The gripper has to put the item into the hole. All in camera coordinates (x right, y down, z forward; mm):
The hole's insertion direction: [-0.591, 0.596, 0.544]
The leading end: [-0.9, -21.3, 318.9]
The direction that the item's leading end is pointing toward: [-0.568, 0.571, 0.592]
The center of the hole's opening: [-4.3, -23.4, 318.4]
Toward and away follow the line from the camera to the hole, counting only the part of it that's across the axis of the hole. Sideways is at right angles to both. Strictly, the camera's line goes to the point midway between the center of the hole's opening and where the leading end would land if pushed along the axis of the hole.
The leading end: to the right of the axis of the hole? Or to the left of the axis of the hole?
Right
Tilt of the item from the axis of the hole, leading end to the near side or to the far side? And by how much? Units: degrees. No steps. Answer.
Far side, 3.3 deg
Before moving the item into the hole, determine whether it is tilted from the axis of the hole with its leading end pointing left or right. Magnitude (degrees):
Right, 0.1 deg
